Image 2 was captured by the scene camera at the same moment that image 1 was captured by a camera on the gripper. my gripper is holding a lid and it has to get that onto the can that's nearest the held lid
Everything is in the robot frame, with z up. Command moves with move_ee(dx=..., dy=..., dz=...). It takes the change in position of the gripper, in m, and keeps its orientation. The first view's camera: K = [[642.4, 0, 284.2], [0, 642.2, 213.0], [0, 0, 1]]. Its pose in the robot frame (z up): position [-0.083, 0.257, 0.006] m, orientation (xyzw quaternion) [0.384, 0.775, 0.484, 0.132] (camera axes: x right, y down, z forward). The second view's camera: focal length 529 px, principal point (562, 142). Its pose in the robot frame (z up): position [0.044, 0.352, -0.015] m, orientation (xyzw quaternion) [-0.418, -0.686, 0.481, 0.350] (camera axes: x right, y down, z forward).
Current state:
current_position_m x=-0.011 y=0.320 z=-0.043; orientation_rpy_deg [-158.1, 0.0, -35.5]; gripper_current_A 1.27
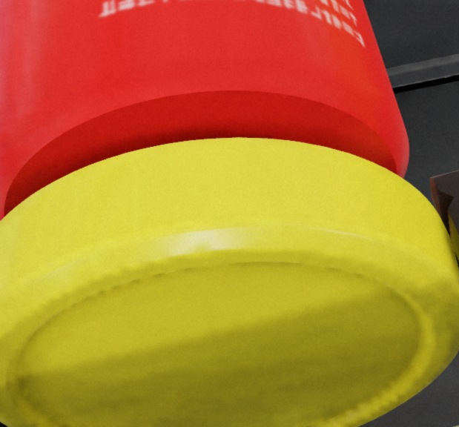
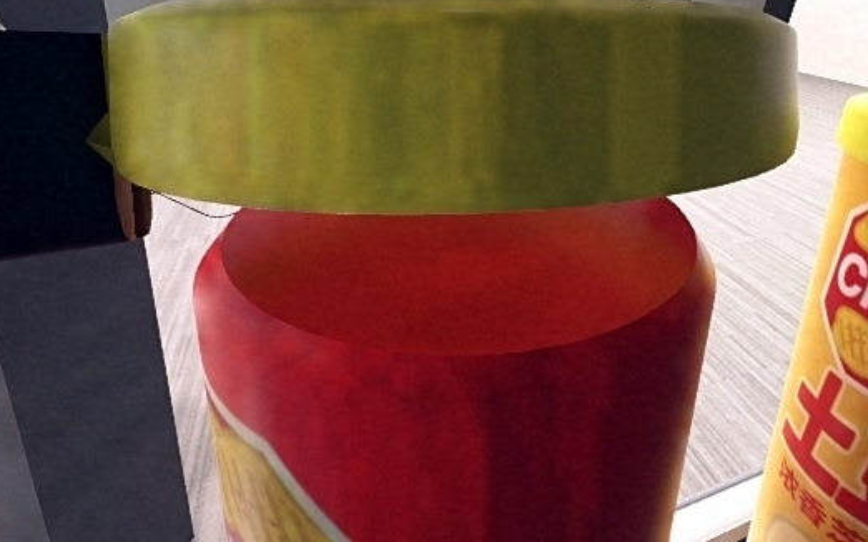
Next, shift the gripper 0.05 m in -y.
move_ee(dx=0.000, dy=-0.050, dz=0.000)

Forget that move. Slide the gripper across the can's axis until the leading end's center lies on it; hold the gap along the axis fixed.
move_ee(dx=-0.003, dy=-0.003, dz=0.000)

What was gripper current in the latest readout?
1.27 A
